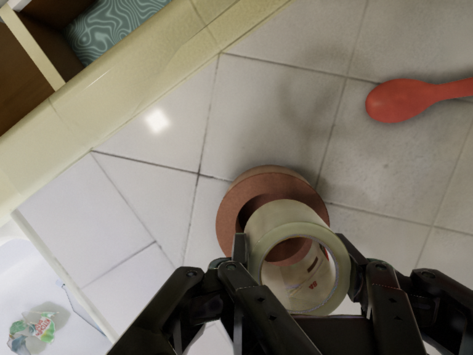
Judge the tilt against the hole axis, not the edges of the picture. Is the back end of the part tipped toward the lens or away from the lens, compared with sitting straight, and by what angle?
Toward the lens, 1.8°

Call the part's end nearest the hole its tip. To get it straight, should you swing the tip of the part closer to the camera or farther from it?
closer

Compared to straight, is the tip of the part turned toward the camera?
No

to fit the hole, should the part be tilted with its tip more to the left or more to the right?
right

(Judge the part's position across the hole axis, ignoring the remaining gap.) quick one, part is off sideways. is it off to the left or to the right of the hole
to the right
